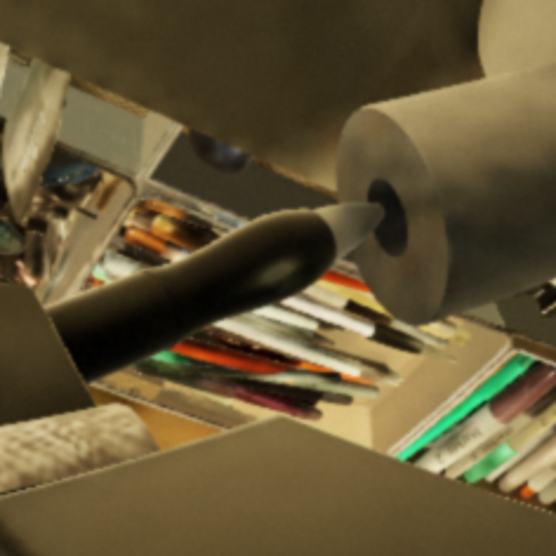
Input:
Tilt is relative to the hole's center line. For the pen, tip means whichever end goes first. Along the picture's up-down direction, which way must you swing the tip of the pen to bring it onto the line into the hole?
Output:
Downward
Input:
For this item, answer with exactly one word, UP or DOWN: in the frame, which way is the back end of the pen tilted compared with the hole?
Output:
DOWN
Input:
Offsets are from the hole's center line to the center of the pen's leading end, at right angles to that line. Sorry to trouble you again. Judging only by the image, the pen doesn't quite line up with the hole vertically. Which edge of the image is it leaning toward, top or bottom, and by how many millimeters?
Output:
Top, 2 mm
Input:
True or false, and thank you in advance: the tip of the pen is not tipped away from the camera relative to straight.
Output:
False
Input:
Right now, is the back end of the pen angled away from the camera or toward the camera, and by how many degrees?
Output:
Toward the camera, 19 degrees
